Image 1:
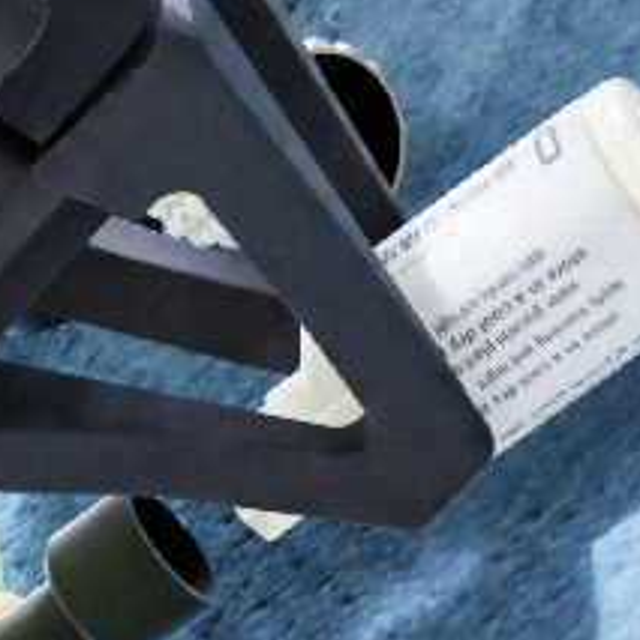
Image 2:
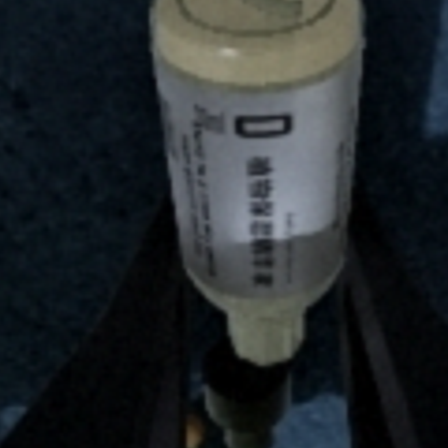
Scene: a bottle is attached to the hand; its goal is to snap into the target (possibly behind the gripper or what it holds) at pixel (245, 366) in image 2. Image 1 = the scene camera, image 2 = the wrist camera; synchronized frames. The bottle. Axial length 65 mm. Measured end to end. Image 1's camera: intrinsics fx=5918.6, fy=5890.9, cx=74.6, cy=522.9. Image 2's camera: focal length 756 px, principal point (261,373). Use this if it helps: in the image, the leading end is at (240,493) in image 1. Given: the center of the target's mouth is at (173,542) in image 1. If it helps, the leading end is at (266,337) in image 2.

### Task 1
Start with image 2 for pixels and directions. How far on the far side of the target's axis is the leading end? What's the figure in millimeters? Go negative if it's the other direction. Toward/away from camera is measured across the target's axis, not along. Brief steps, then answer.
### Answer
Image 2: leading end at (266,337), target at (245,366)
Image 1: leading end at (240,493), target at (173,542)
Let g be the gap along the axis, d the offset away from image 2's camera, and s the offset to the right in image 2
s ≈ 4.4 mm
In image 2 it looks 5.2 mm out along the axis: 0.63 g + 0.78 d - 0.02 s = 5.2
In image 1 it looks 9.7 mm out along the axis: 0.96 g + 0.14 d - 0.24 s = 9.7
Solving: g = 11.6 mm, d = -2.6 mm
Final answer: -2.6
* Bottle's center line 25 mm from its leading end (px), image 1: (410,369)
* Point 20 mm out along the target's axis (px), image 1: (306,443)
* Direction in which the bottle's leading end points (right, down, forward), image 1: [-0.77, 0.57, 0.29]
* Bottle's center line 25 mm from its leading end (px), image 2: (263,237)
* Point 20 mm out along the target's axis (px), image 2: (240,298)
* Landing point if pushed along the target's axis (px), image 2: (267,374)
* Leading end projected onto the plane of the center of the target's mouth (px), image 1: (164,550)
